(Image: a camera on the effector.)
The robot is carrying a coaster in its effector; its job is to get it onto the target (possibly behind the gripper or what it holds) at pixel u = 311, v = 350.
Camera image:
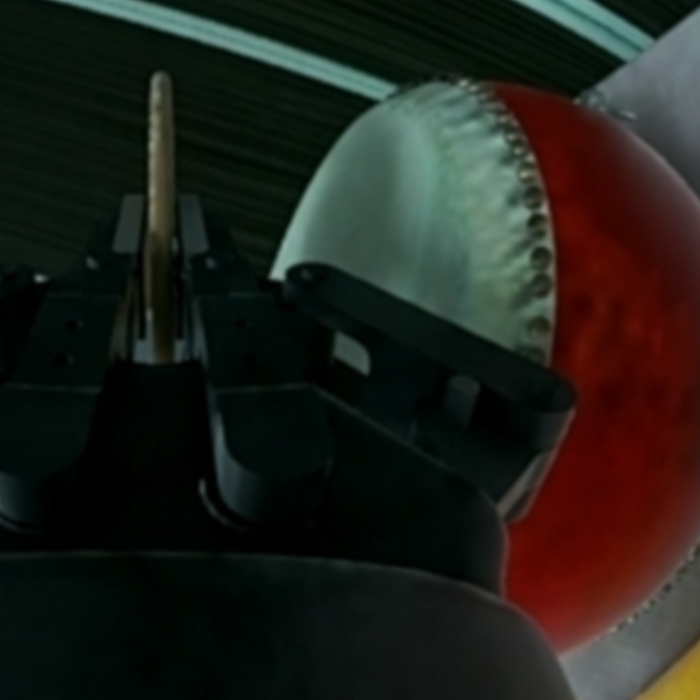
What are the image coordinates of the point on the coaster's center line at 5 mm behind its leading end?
(155, 306)

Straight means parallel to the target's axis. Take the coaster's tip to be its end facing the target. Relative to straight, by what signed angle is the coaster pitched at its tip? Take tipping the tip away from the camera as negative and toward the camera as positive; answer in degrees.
+5°

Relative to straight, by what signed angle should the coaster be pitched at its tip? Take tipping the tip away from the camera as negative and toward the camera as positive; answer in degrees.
-5°

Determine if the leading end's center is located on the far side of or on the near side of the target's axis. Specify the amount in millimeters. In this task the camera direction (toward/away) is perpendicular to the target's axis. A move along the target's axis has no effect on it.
Unclear from this view: somewhere between 11.0 mm to the near side and 1.0 mm to the near side. I'd look again from closer, or from another side.

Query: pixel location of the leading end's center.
(170, 306)

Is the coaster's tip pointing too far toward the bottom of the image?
No

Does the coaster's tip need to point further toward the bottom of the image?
Yes

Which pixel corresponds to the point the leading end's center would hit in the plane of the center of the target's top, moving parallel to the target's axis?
(315, 344)

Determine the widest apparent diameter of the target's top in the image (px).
531 px

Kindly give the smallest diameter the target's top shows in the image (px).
202 px
